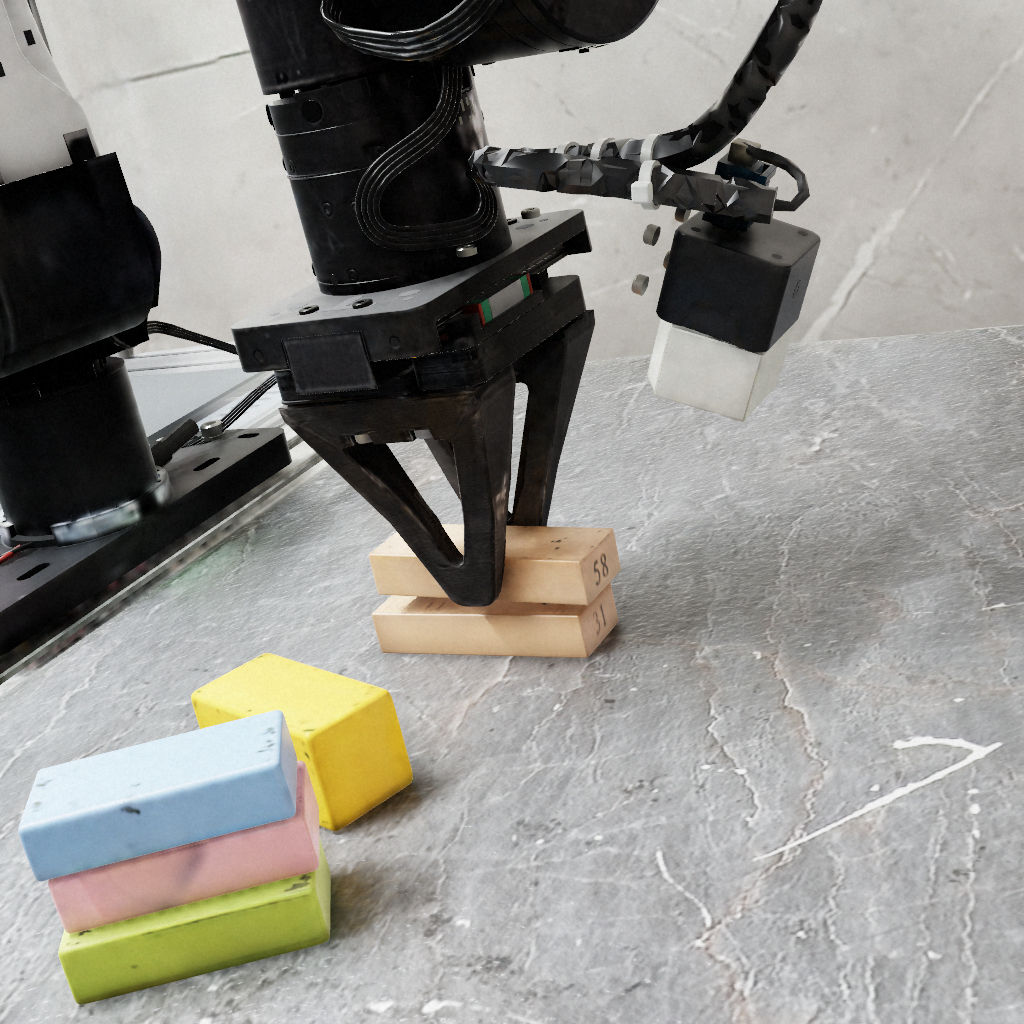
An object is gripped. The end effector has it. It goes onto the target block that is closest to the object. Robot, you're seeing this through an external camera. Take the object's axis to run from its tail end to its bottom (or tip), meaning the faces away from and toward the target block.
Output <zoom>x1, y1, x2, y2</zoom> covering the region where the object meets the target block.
<zoom>300, 400, 780, 880</zoom>
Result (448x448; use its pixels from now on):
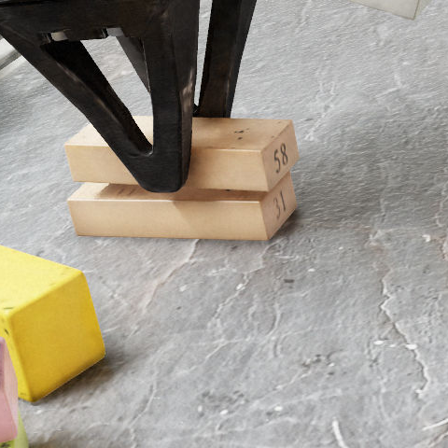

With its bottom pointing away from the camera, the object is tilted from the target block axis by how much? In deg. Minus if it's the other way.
1.0

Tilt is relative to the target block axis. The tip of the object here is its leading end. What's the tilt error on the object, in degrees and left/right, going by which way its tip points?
1.7° left

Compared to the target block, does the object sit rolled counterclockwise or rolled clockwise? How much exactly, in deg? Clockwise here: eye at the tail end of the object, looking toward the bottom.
Clockwise, 1.2°

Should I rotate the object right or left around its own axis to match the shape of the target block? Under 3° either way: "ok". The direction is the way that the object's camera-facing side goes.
ok

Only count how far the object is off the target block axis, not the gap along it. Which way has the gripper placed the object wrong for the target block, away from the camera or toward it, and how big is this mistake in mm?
Toward the camera, 6 mm.

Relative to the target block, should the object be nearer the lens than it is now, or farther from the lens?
Farther

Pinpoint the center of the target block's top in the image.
(175, 183)

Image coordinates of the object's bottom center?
(184, 171)

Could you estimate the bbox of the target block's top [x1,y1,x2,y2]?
[64, 167, 291, 202]

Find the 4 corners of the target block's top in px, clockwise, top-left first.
(64, 200), (100, 167), (291, 167), (260, 202)

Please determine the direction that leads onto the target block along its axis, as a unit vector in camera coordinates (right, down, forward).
[0.22, 0.92, 0.34]

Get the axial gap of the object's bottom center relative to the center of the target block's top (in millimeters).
6 mm

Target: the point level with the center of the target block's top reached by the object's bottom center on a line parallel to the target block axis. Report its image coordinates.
(188, 187)
